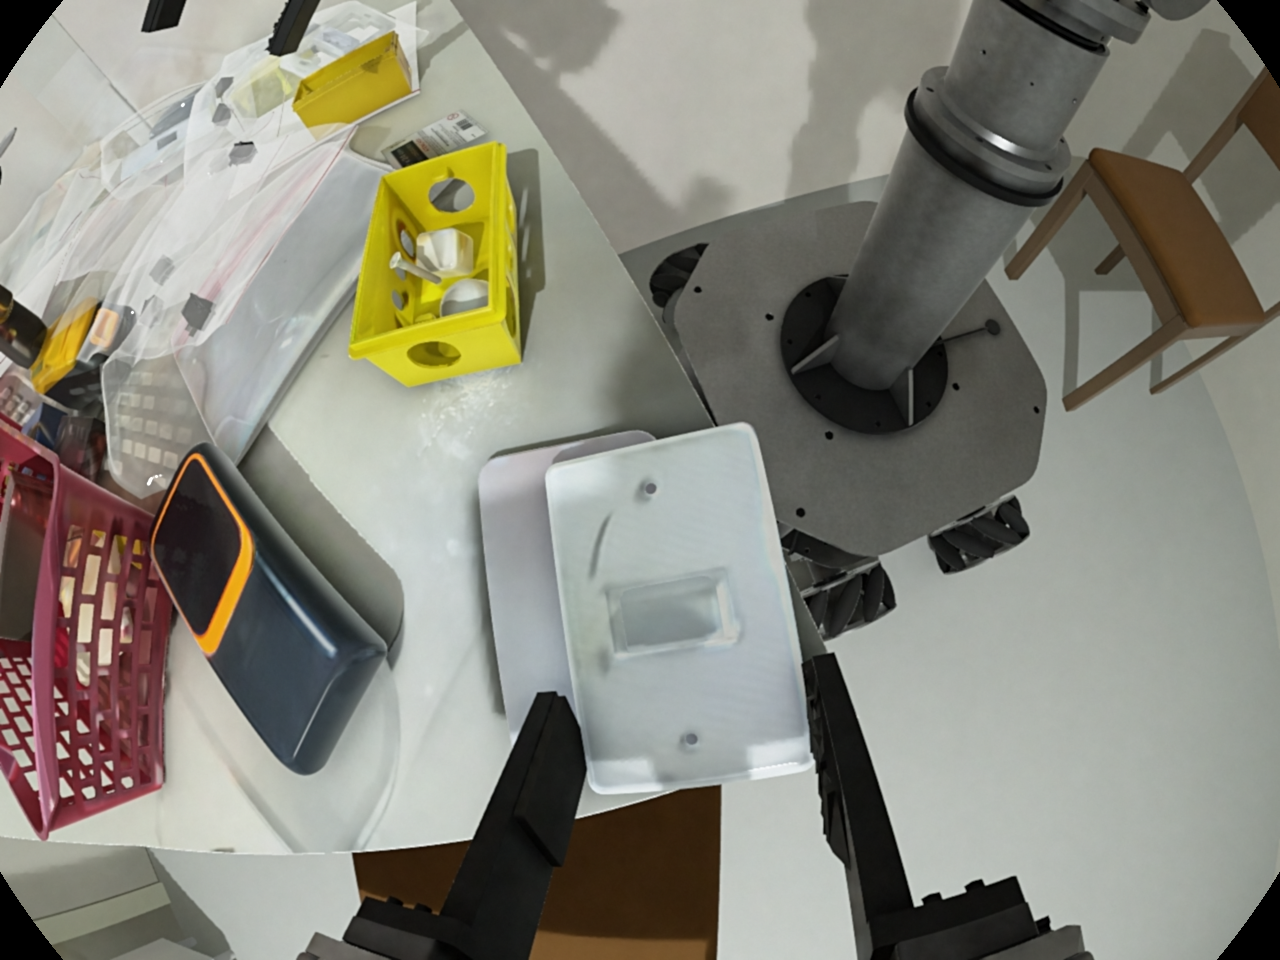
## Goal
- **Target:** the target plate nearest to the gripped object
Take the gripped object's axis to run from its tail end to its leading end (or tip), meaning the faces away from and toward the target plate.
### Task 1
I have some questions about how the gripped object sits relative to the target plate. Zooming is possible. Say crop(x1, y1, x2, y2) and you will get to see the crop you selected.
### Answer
crop(460, 360, 1040, 940)
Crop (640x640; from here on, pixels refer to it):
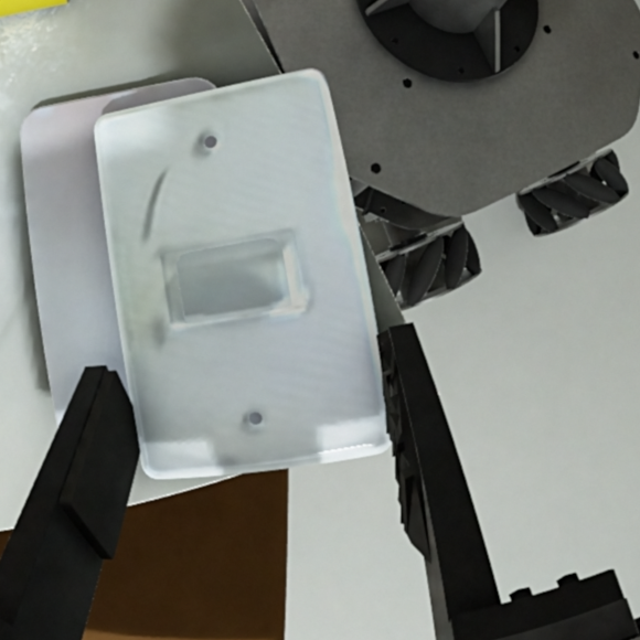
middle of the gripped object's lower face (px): [235, 279]
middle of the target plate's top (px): [135, 268]
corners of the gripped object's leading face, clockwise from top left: [95, 118], [323, 66], [394, 448], [144, 476]
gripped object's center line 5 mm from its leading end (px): [232, 279]
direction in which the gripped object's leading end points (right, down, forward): [0.24, 0.24, 0.94]
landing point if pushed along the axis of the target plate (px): [236, 279]

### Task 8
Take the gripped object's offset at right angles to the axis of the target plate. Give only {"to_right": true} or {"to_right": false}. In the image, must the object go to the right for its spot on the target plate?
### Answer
{"to_right": false}

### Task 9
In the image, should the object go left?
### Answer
Yes

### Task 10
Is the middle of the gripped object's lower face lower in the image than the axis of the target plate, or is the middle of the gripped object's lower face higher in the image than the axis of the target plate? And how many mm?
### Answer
lower, 3.1 mm

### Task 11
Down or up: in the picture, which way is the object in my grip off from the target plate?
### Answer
down

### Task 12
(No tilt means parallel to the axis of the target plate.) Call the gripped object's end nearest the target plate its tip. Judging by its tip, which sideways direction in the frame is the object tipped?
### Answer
Right

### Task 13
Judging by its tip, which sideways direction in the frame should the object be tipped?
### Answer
Left
